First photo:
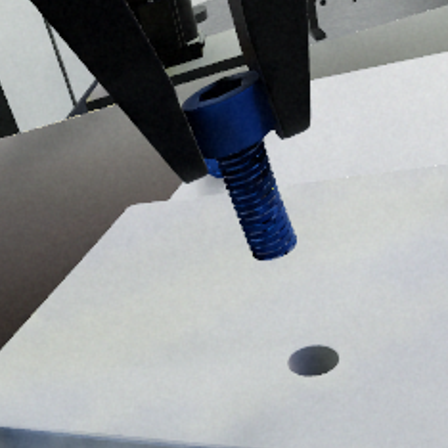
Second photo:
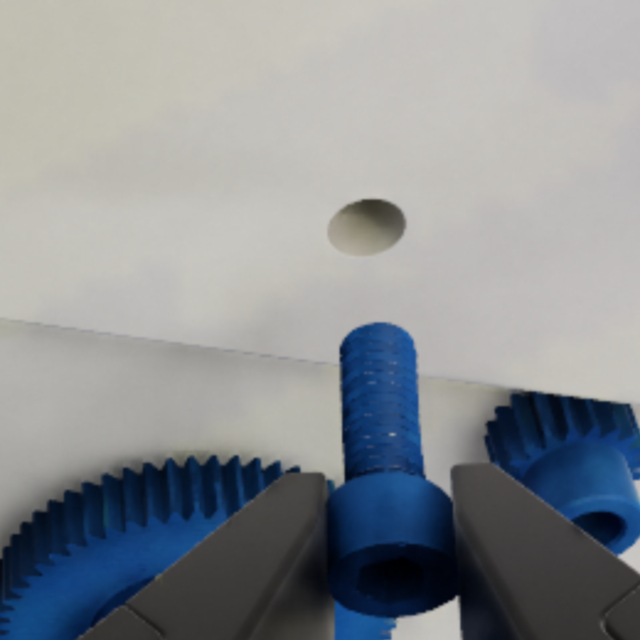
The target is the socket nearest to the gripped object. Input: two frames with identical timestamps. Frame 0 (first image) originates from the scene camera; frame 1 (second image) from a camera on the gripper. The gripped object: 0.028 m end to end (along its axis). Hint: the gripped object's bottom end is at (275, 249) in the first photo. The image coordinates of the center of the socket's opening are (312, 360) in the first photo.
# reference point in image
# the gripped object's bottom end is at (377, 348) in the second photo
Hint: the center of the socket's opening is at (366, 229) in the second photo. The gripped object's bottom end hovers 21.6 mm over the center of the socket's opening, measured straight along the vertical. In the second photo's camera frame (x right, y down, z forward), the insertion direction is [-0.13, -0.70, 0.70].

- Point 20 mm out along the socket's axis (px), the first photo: (294, 264)
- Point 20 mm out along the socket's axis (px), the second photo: (397, 358)
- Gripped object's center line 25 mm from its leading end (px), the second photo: (391, 555)
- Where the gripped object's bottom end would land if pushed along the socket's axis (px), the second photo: (345, 207)
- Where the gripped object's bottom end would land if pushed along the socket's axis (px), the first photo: (296, 350)
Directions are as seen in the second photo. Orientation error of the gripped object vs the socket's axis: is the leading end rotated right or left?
Right
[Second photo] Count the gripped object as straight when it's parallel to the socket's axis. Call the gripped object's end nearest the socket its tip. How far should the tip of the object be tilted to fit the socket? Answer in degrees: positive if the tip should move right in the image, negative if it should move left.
-7°
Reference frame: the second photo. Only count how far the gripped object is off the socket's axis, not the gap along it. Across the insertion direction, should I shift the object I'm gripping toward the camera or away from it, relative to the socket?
I should shift it away from the camera.
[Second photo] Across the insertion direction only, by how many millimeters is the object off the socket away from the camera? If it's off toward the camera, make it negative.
-4 mm
